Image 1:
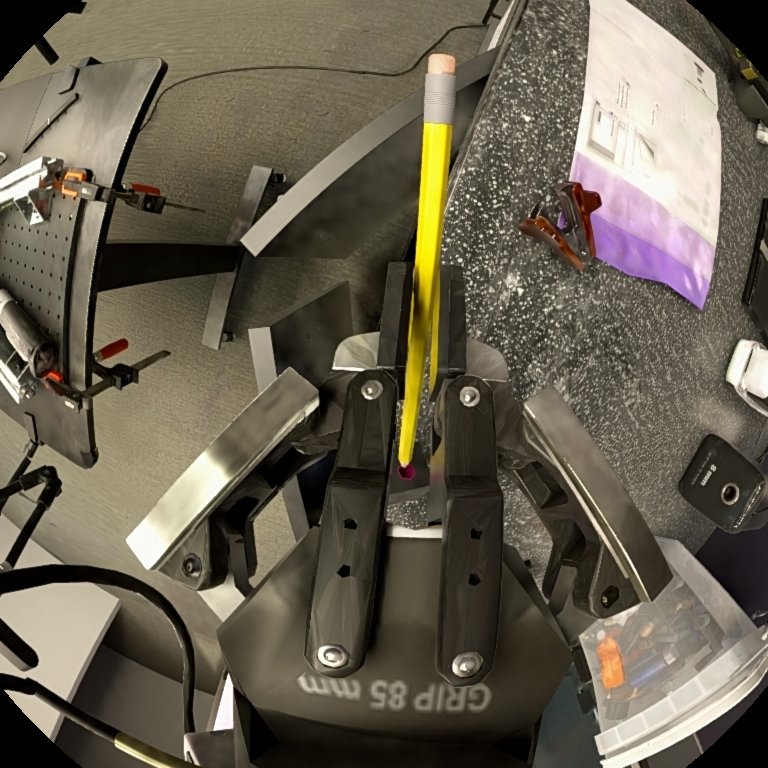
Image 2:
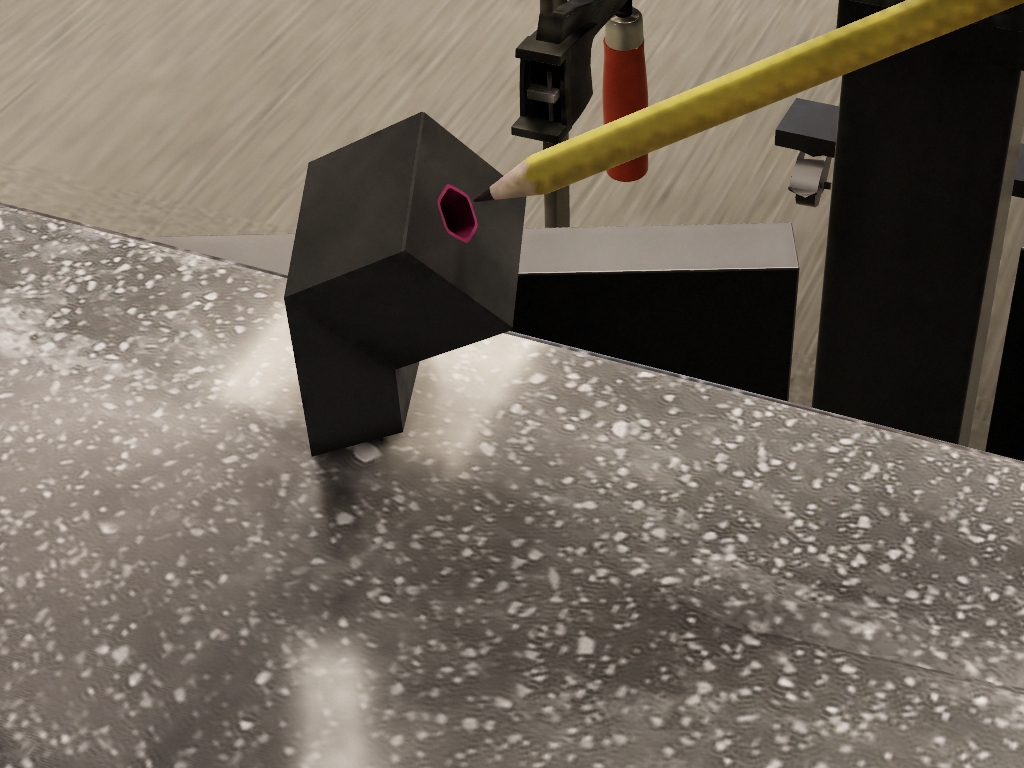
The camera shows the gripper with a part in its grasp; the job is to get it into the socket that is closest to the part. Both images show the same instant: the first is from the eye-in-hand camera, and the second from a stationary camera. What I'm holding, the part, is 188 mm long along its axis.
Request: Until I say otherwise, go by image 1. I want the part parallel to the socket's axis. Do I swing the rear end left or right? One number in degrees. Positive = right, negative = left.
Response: 12

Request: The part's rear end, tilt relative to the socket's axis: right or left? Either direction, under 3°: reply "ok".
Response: left

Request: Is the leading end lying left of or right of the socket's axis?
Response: left

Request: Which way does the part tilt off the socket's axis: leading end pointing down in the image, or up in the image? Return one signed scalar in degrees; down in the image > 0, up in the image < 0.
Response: 7
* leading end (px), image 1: (403, 468)
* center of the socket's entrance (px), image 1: (406, 471)
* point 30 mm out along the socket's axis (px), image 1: (422, 450)
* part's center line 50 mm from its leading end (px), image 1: (410, 416)
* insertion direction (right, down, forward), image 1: [-0.22, 0.58, 0.78]
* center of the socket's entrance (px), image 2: (457, 213)
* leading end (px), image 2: (474, 200)
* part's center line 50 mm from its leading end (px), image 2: (734, 94)
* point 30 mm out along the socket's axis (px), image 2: (593, 159)
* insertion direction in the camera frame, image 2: [-0.77, 0.24, 0.58]
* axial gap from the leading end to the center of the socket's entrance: 2.7 mm
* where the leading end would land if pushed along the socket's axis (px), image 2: (462, 205)
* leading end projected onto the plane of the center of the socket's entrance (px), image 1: (402, 470)

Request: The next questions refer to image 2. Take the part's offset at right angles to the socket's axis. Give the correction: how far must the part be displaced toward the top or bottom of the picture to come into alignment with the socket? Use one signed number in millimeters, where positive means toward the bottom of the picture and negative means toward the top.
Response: +1.0 mm

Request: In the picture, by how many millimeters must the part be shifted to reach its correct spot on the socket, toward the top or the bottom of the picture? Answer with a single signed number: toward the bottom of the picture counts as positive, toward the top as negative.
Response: +1.0 mm

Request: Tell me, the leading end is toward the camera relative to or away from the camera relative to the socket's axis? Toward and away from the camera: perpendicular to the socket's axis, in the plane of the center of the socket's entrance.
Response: away

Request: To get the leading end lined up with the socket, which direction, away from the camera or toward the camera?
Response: toward
